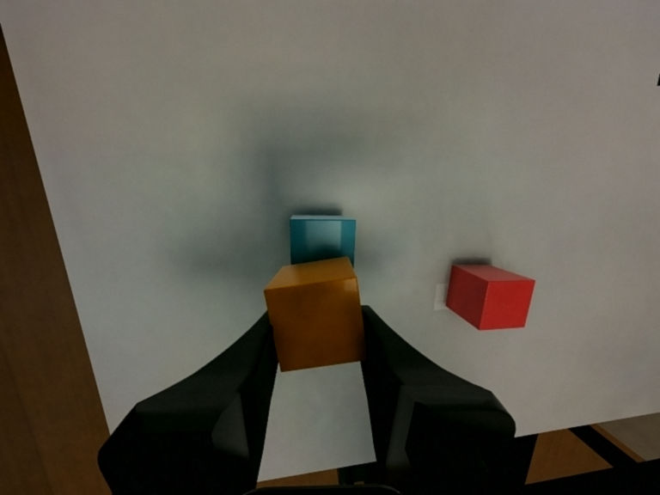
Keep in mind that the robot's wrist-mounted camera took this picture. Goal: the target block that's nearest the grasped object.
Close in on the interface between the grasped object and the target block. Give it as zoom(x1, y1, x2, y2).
zoom(210, 200, 430, 420)
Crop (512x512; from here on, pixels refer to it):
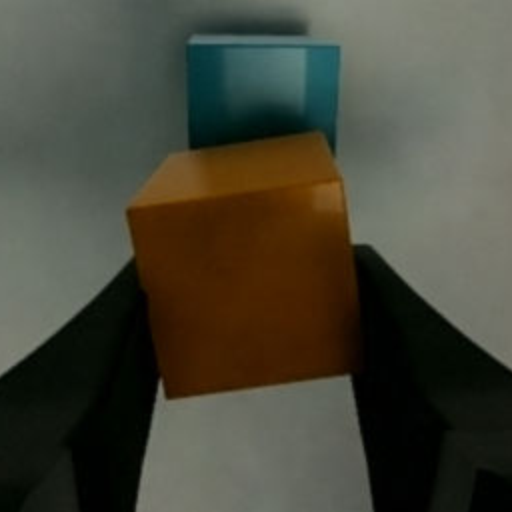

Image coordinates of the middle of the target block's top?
[264, 120]

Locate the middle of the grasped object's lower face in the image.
[257, 214]

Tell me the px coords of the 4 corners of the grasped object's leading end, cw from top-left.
[168, 152], [322, 129], [341, 273], [195, 293]

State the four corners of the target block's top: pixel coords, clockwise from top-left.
[185, 43], [342, 44], [335, 189], [188, 194]

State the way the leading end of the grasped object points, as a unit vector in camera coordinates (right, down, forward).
[-0.01, -0.17, 0.98]

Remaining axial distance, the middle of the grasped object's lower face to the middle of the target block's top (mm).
Hard to tell when looking along the axis: roughly 0 to 14 mm. A look from the side would help.

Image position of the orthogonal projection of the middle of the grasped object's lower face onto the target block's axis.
[266, 125]

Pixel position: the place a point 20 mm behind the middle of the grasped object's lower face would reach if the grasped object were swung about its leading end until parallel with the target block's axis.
[265, 250]

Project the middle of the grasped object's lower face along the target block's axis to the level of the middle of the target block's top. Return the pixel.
[255, 205]

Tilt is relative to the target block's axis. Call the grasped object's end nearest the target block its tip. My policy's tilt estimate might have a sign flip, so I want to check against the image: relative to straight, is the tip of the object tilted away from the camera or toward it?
The tip is tilted away from the camera.

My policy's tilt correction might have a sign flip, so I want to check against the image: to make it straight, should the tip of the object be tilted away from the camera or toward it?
The tip should be tilted toward the camera.

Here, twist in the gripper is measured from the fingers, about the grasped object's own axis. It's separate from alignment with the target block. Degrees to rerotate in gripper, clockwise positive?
+10°

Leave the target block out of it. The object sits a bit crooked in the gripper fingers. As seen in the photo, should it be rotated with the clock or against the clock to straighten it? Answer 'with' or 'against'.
with

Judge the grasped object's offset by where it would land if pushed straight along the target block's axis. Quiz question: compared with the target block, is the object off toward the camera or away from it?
Away from it

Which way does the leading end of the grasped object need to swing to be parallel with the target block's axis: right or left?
Left

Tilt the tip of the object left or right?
Left

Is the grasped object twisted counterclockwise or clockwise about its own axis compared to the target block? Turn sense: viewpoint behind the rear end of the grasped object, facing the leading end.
Counterclockwise

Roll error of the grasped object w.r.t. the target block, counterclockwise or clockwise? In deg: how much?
9° counterclockwise
